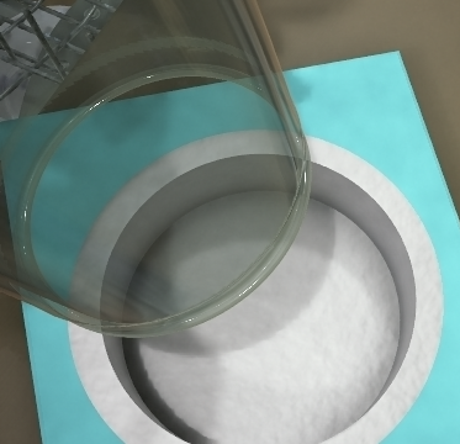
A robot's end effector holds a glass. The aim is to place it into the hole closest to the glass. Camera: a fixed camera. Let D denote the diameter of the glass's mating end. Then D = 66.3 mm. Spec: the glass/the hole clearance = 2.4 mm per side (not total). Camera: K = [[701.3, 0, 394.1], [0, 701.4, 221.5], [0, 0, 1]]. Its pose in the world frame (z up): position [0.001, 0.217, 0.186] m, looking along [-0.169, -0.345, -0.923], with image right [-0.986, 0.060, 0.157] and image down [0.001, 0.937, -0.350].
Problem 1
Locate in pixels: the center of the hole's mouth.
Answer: (264, 293)
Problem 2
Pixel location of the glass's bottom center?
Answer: (165, 192)
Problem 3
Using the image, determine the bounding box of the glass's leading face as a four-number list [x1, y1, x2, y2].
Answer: [22, 69, 312, 338]
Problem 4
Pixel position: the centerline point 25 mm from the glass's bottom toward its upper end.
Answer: (108, 129)
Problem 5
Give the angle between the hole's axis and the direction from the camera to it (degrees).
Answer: 15
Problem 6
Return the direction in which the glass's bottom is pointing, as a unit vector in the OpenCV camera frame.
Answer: [0.12, 0.42, 0.90]
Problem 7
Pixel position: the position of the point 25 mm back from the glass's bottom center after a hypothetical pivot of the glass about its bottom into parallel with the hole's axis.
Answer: (145, 138)
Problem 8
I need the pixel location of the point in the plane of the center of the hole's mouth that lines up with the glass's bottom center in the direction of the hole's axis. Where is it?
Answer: (175, 218)
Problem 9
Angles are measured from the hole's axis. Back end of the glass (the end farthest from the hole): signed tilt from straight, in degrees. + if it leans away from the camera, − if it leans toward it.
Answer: 9°
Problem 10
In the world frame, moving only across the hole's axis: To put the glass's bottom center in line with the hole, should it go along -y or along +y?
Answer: +y
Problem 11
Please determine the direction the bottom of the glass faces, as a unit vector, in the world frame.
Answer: [-0.27, 0.09, -0.96]
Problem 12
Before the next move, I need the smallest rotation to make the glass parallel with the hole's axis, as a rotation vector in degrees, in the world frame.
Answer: [-5, -16, 0]
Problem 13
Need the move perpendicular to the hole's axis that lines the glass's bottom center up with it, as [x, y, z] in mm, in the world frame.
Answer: [-20.5, 18.5, 0.0]
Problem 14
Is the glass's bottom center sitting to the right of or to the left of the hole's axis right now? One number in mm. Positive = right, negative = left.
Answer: -15.5
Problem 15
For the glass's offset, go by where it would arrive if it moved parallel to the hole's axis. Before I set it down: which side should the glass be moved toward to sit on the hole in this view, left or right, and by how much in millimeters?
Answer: Right, 15.5 millimeters
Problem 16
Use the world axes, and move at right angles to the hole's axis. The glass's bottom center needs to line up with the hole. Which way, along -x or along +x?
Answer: -x
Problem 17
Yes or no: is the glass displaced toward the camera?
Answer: No
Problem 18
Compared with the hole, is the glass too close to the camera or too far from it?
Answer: Too far
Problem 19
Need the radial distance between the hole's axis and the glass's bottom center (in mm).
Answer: 27.6
